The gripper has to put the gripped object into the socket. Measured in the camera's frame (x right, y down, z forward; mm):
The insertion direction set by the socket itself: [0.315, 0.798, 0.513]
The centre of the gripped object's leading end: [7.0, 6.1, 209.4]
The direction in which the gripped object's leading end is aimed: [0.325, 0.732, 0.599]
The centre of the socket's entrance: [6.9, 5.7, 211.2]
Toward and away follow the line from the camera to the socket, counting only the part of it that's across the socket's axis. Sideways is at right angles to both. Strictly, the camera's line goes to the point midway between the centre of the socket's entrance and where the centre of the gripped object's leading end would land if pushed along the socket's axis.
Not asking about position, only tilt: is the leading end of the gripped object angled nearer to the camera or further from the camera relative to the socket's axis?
further
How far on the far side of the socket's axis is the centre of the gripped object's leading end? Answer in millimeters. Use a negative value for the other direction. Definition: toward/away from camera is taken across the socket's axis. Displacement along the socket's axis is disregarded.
-2
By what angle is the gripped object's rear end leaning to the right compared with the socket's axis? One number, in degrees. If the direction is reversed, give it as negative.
-2
